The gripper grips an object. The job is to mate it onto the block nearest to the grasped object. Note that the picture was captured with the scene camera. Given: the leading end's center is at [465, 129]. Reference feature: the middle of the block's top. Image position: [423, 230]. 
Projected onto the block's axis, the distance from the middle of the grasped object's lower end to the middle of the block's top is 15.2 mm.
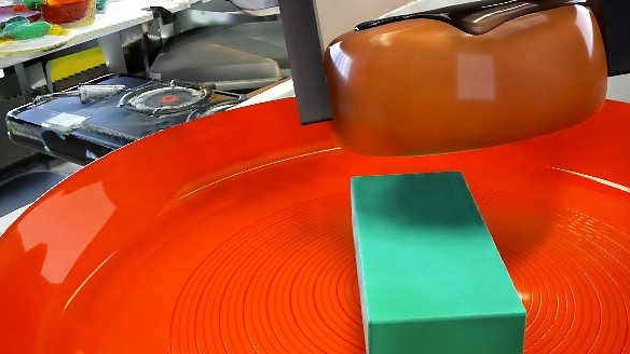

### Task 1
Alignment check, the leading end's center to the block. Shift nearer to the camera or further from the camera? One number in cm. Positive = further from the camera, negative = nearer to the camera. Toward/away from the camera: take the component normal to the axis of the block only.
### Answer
-2.0
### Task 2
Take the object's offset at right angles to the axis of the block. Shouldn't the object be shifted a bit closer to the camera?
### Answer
Yes
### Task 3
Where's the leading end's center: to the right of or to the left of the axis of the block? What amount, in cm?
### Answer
0.9 cm right
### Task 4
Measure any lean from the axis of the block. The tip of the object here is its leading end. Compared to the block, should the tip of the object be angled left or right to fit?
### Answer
Left.
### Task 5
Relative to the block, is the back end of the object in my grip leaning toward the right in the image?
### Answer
No
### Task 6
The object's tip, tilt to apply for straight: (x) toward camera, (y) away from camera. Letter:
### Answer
y
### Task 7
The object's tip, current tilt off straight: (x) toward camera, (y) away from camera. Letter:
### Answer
x
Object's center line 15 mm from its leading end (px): [456, 62]
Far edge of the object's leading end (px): [466, 112]
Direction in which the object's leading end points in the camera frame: [0.17, 0.96, 0.21]
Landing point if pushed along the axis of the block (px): [463, 190]
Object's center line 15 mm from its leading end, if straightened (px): [467, 64]
